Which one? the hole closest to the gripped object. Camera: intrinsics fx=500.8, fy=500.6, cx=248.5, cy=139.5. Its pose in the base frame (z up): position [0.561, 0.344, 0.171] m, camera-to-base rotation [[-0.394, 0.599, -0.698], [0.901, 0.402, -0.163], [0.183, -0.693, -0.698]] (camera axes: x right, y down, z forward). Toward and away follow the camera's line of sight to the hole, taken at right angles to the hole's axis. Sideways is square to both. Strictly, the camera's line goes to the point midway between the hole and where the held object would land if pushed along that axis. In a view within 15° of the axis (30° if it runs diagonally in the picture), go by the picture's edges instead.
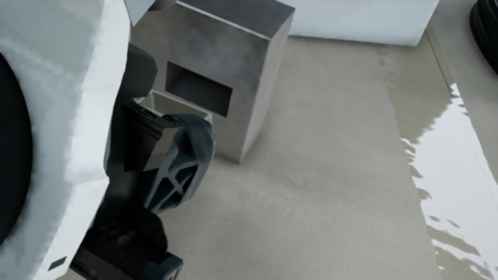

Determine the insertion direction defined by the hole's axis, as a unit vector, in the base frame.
[-1.00, 0.00, 0.00]
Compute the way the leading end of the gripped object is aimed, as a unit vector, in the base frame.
[-1.00, 0.08, 0.03]
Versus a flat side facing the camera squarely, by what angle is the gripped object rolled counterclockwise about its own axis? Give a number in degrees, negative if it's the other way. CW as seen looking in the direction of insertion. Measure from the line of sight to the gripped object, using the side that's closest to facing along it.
34.4
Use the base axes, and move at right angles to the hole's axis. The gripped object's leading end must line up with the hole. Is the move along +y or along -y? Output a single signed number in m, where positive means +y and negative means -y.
-0.0003
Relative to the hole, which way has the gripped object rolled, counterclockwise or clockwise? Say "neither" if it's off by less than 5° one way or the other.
counterclockwise
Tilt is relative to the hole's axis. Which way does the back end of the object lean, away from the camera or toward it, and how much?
Away from the camera, 3.6 degrees.
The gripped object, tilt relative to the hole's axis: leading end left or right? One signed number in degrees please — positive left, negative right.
-3.7
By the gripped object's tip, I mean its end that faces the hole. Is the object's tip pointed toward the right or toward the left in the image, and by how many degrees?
Toward the right, 3.7°
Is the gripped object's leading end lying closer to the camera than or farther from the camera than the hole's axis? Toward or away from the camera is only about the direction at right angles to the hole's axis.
farther
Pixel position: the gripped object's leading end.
(181, 115)
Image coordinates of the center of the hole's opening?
(197, 89)
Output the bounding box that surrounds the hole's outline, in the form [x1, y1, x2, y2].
[164, 60, 232, 117]
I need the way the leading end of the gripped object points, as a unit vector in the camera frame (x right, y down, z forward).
[0.47, -0.58, 0.66]
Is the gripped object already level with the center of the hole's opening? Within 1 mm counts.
no
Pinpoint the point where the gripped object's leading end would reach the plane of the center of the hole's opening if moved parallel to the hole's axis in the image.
(196, 98)
